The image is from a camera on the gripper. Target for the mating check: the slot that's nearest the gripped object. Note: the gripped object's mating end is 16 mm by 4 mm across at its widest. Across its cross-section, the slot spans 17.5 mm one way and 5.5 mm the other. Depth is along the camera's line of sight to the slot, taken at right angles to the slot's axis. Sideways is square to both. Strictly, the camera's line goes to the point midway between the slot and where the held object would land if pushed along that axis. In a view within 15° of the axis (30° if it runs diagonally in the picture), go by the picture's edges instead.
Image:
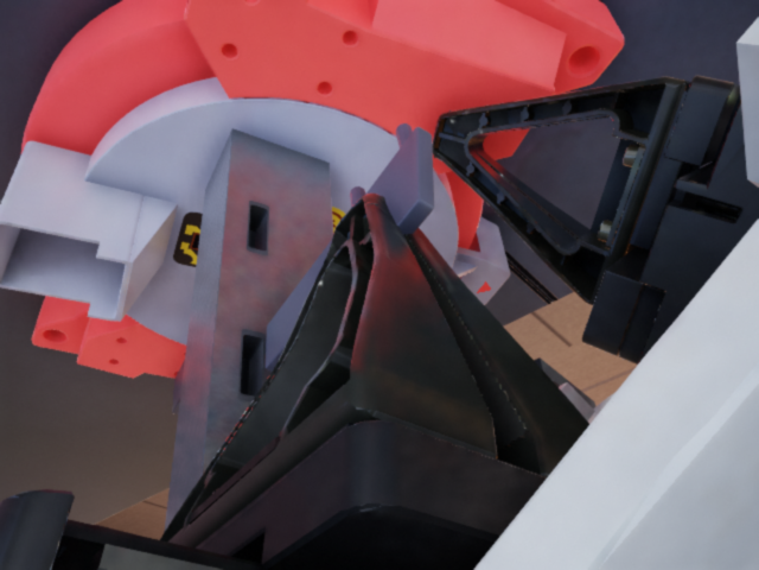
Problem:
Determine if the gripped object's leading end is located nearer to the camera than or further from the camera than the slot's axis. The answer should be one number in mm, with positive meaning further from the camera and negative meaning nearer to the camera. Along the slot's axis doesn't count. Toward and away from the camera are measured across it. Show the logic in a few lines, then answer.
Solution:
Leading end at (271, 350), slot at (252, 364)
Gap along the axis ≈ 4.8 mm
Pushed straight in, it lands at (265, 359)
Its miss has a component of 11.3 px further from the camera
Scale that way ≈ 3.19 px/mm
Offset = 11.3 / 3.19 = 3.5 mm
Answer: 3.5
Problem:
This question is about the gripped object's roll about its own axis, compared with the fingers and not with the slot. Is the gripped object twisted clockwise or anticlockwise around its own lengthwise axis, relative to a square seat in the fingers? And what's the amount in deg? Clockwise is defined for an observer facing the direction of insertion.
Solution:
Anticlockwise, 1°
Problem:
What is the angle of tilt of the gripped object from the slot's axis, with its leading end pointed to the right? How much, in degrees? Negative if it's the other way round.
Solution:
-3
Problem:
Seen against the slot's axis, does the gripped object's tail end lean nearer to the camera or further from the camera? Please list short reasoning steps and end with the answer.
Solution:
If it were straight, the gripped object would be seen about 39° from end-on
It's seen about 49° from end-on
Its tail end leans 49 - 39 = 10° further from the camera, so its leading end points nearer to the camera
Answer: Further
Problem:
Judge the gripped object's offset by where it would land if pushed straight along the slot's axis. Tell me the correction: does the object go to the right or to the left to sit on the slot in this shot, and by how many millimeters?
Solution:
To the left, 1.9 millimeters
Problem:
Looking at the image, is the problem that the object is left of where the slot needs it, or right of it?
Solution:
It's right of it.
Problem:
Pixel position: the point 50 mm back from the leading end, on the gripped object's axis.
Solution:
(384, 207)
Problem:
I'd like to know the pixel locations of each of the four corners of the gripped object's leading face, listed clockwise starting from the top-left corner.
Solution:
(265, 325), (279, 331), (278, 376), (263, 370)
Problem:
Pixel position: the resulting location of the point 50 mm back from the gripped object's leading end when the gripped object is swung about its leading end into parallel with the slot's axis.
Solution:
(363, 220)
